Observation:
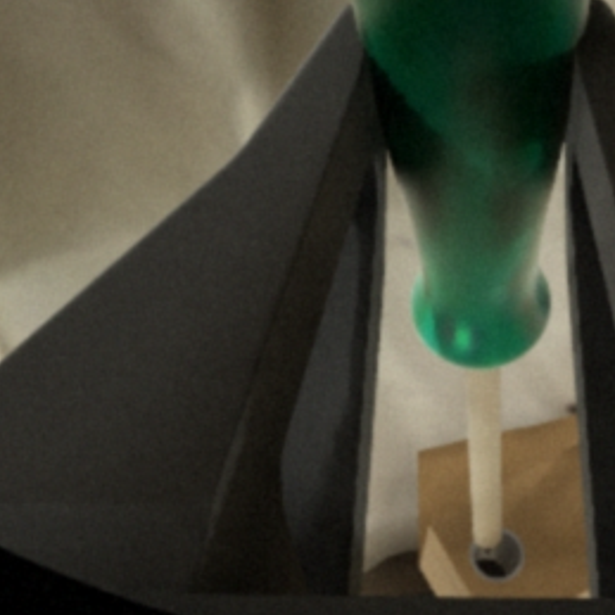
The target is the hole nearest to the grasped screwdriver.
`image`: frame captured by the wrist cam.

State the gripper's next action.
Tilt the grasped screwdriver's back end 6 degrees right and 9 degrees toward the bottom of the picture, pivoting on its leading end. Shift the grasped screwdriver 1.8 mm right. Then guide it straight in.

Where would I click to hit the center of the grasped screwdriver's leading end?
(488, 550)

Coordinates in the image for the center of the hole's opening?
(497, 554)

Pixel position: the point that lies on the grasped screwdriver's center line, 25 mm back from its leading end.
(486, 491)

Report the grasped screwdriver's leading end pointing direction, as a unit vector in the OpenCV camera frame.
[0.07, 0.47, 0.88]

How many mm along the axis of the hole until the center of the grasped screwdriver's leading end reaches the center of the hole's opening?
Hard to tell from nearly end-on: roughly 0 to 17 mm. A look from the side would help.

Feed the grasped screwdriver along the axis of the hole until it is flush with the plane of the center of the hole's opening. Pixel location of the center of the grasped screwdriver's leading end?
(487, 553)

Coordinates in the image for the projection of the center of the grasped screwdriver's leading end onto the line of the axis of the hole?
(498, 552)
